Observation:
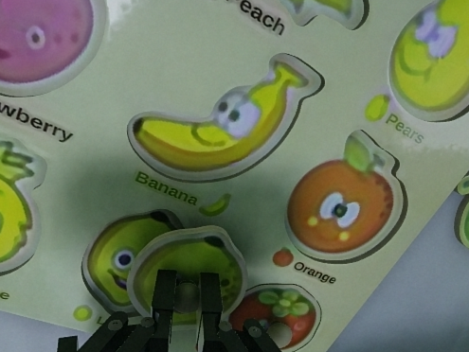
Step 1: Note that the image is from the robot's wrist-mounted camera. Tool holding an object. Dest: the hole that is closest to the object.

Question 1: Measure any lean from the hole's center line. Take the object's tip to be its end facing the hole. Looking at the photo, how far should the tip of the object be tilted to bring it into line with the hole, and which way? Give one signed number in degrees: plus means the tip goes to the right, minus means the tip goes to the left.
-6°

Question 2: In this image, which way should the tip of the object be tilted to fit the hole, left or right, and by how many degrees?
Left, 6 degrees

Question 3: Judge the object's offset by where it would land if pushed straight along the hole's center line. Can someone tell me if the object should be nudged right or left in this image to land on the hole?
It should be nudged left.

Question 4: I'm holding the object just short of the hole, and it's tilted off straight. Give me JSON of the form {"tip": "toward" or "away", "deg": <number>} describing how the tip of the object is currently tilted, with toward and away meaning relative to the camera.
{"tip": "toward", "deg": 5}

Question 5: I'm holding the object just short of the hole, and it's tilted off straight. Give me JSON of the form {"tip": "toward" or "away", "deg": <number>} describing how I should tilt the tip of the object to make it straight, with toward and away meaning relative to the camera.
{"tip": "away", "deg": 5}

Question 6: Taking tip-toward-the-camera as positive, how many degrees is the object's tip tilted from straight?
5 degrees
